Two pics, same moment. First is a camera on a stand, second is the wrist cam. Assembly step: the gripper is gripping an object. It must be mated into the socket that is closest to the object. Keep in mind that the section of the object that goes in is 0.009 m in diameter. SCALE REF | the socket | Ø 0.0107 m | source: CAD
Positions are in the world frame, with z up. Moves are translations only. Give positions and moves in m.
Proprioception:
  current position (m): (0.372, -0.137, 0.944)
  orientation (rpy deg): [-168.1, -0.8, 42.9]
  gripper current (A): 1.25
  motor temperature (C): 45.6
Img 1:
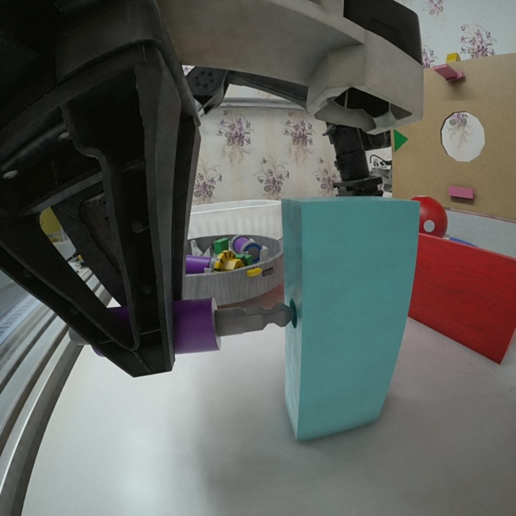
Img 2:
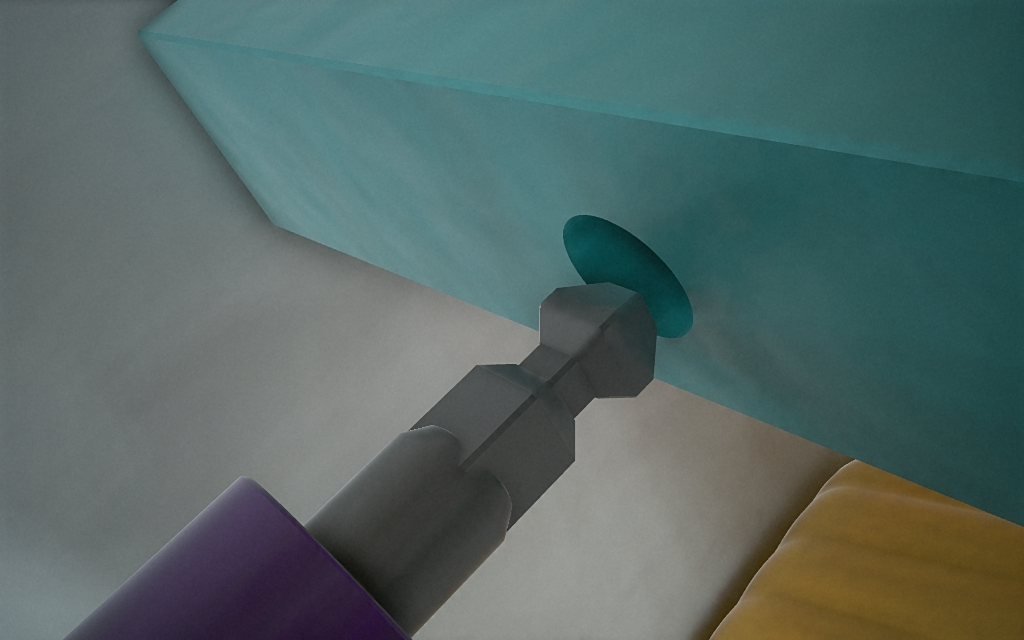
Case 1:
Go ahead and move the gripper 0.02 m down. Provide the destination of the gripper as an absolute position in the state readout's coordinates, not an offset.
(0.372, -0.137, 0.924)
